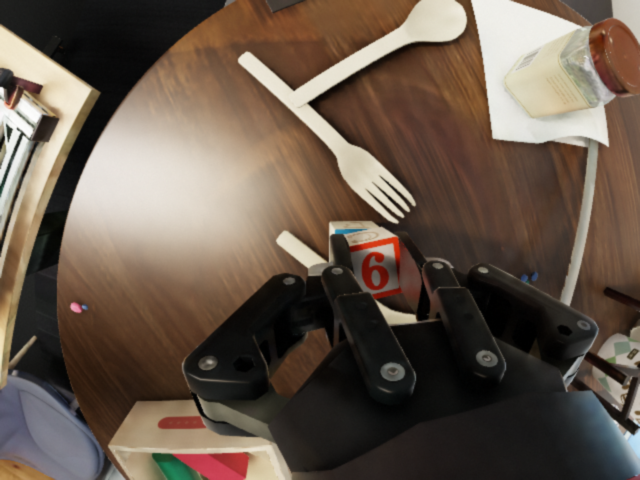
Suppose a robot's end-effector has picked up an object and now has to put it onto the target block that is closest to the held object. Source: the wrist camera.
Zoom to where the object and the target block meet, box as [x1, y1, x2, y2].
[310, 210, 410, 310]
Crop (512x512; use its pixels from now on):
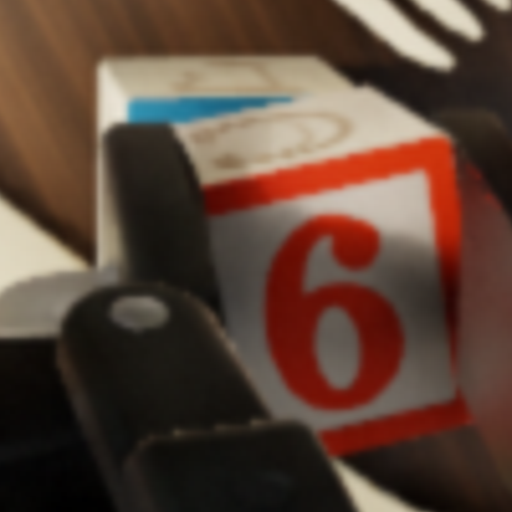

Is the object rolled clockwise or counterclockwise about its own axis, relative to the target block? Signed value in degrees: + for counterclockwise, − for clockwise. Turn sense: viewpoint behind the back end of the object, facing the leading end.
+10.6

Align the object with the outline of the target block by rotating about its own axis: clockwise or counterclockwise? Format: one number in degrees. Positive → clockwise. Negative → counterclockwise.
+10.6

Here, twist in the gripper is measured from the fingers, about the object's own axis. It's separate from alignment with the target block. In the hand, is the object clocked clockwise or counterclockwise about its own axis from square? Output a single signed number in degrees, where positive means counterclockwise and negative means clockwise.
+10.1

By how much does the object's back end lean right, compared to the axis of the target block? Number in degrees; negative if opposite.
-0.3
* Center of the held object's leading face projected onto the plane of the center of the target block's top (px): (261, 227)

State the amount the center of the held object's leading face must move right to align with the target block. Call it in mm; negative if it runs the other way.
-1.5

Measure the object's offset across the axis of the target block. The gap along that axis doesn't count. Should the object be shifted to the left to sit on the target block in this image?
Yes
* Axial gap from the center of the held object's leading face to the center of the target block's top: 4.5 mm
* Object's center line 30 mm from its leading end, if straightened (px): (323, 309)
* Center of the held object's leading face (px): (268, 236)
